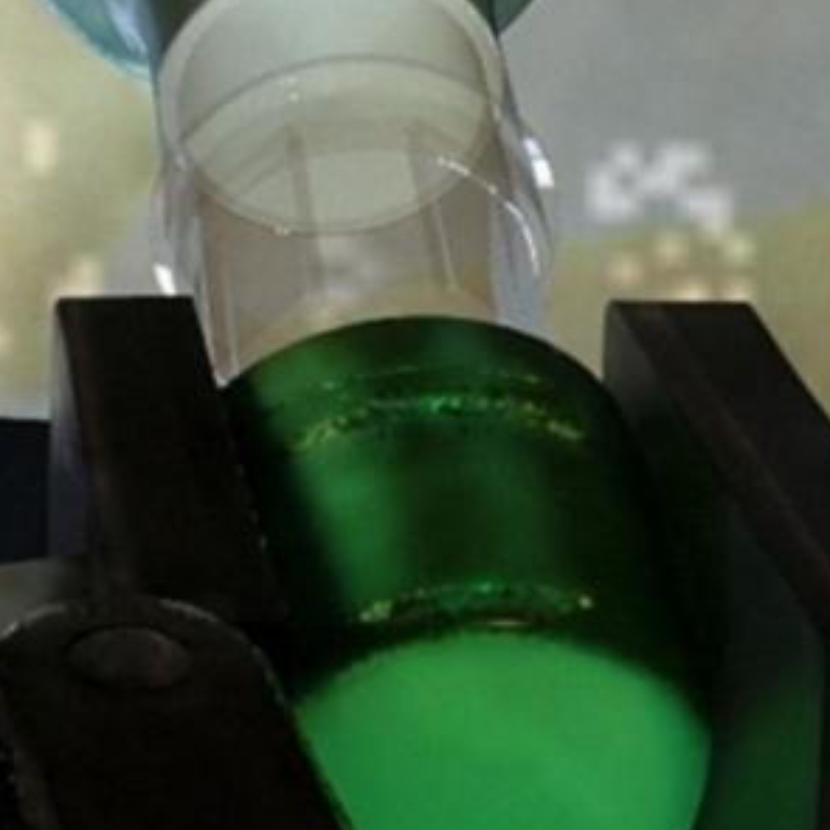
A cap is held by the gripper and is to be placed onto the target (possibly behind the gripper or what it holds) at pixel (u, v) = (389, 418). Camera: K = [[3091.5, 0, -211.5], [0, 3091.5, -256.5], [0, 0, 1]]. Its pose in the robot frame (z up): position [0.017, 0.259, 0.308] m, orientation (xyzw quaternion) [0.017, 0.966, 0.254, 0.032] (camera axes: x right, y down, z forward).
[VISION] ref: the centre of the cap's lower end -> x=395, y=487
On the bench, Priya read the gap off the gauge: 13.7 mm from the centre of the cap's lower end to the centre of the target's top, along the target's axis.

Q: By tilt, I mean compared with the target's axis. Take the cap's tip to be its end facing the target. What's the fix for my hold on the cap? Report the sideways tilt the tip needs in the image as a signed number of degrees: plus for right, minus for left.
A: 3°
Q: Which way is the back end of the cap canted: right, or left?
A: It's canted right.
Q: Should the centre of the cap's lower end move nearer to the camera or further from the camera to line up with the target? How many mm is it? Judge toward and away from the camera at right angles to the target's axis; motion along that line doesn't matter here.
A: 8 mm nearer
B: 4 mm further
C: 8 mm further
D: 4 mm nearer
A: C
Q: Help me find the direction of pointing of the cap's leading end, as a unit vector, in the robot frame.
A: [0.07, -0.05, -1.00]
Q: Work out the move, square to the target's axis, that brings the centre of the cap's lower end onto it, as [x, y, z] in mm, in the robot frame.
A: [-1.6, 7.5, 0.0]
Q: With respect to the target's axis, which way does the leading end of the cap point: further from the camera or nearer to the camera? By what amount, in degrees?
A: 4° nearer
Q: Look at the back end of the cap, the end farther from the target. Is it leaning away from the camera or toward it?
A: Away
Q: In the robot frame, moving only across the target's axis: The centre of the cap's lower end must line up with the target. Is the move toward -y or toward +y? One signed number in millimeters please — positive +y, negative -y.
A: +7
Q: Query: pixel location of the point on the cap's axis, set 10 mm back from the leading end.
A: x=431, y=634
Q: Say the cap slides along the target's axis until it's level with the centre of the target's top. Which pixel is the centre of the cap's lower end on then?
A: x=366, y=317
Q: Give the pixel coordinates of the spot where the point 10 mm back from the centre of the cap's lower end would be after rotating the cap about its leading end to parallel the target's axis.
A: x=418, y=627
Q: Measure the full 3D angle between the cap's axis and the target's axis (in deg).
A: 5
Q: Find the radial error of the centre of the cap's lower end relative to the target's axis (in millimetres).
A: 8
